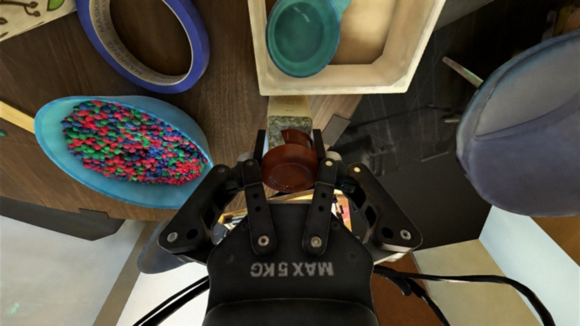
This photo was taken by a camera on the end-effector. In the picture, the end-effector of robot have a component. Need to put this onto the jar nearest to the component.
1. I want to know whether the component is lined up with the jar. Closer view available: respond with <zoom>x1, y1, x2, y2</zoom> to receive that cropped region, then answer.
<zoom>240, 120, 340, 220</zoom>
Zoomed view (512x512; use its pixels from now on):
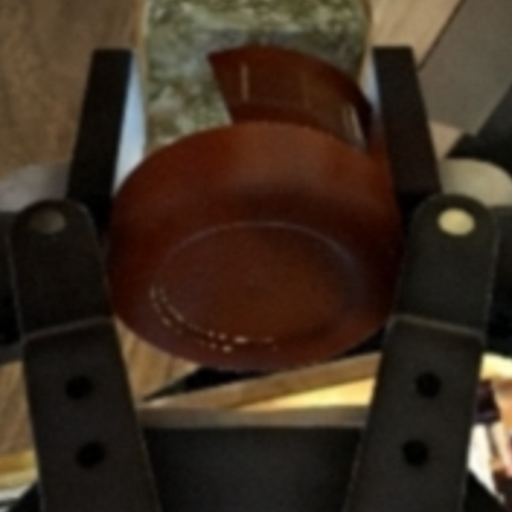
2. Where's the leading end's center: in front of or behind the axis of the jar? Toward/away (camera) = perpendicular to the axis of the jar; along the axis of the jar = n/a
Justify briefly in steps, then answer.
Leading end at (255, 228), jar at (255, 187)
Gap along the axis ≈ 14.0 mm
Pushed straight on, it lands at (253, 168)
Its miss has a component of 19.8 px toward the viewer
Scale that way ≈ 4.45 px/mm
Offset = 19.8 / 4.45 = 4.4 mm
Answer: in front
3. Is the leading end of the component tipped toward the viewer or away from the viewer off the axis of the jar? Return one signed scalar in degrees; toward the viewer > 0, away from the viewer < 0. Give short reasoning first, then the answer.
Leading end at (255, 228)
10 mm back along its center line: (255, 279)
If it were straight, that would be at (256, 276)
The difference has a component of 2.5 px away from the viewer
At about 4.53 px/mm, that's 2.5 / 4.53 = 0.6 mm
Its tail end leans asin(0.6 / 10) = 3° that way, so its leading end points toward the viewer
Answer: 3
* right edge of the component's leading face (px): (400, 225)
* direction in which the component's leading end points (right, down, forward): [-0.01, -0.74, 0.67]
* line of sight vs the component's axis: 48°
